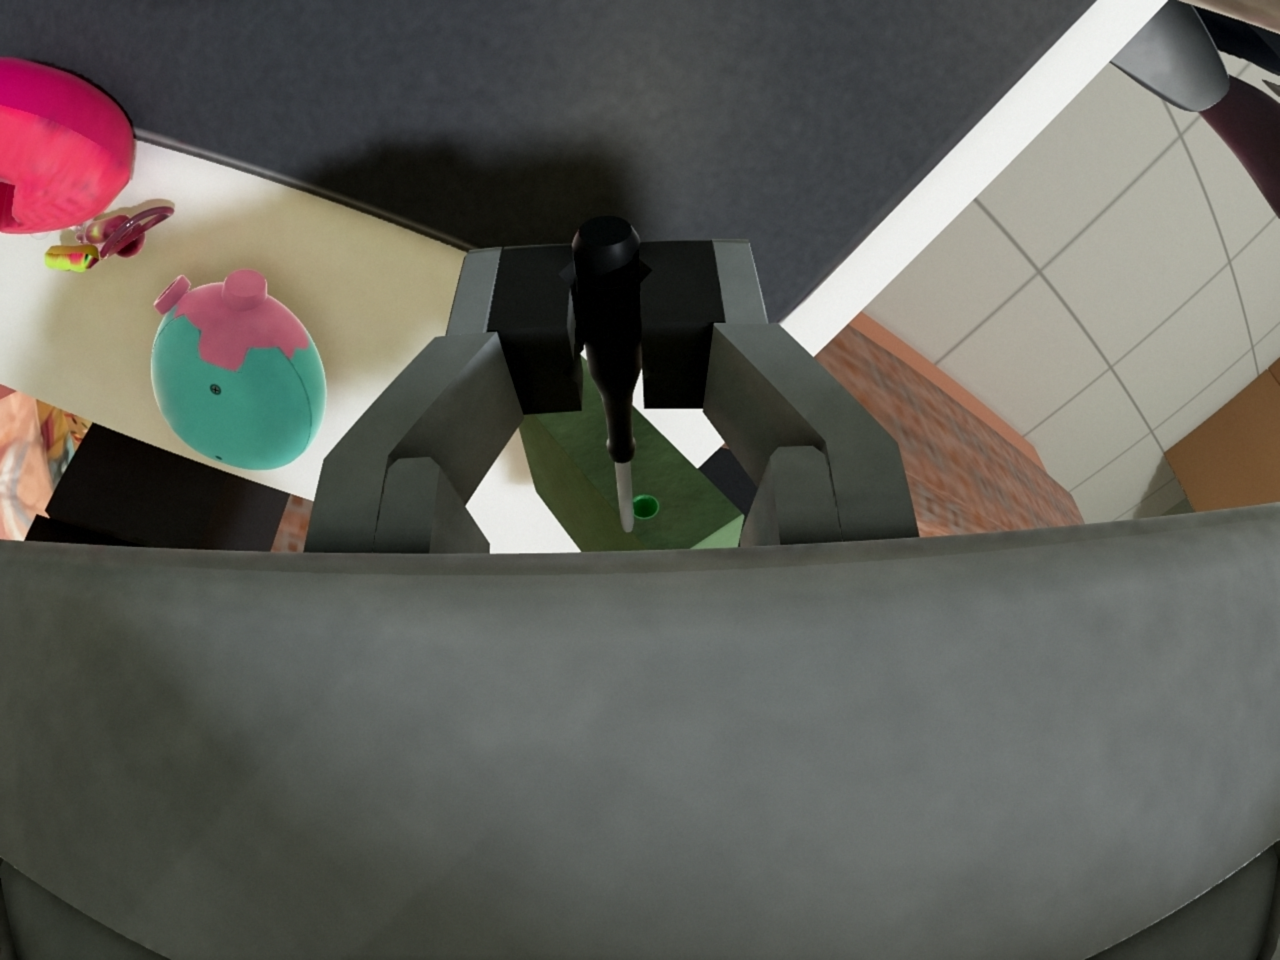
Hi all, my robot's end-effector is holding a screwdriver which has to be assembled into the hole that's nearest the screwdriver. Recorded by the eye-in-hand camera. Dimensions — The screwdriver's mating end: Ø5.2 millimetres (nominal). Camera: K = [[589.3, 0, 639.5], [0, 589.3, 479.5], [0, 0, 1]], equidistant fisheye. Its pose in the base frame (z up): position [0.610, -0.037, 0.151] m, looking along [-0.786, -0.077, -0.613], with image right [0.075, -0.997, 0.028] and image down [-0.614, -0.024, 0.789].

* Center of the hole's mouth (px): [644, 506]
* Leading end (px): [628, 530]
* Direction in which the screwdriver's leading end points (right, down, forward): [0.02, 0.50, 0.86]

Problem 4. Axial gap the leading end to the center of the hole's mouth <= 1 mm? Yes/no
Yes
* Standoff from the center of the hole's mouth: 0 mm
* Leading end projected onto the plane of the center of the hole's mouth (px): [628, 531]
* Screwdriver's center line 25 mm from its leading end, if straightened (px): [623, 467]
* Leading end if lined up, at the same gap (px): [644, 506]

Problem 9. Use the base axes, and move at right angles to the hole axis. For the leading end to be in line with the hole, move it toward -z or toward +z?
-z

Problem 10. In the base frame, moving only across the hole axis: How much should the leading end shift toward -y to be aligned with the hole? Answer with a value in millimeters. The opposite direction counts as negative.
4

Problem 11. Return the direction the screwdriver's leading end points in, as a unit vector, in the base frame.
[-0.99, -0.10, -0.13]

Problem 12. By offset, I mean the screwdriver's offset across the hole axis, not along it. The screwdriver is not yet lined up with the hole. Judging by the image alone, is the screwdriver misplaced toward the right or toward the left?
Toward the left

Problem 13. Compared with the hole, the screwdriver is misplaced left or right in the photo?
Left

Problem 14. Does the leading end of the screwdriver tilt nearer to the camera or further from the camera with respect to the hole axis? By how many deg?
7.7° further

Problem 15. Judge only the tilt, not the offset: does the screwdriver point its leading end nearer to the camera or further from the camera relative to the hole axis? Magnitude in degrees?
7.7° further

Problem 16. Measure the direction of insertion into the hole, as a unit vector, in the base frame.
[-0.99, -0.10, 0.00]

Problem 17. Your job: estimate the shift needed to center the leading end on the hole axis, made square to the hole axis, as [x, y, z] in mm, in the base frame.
[0.4, -4.2, -7.3]

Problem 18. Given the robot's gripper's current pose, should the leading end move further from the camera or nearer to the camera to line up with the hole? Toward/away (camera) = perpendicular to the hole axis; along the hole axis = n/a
Further

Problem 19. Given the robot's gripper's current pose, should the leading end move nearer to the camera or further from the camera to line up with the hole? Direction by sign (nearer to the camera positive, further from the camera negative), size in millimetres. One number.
-7
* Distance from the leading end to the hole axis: 8 mm
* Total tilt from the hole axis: 7.7°
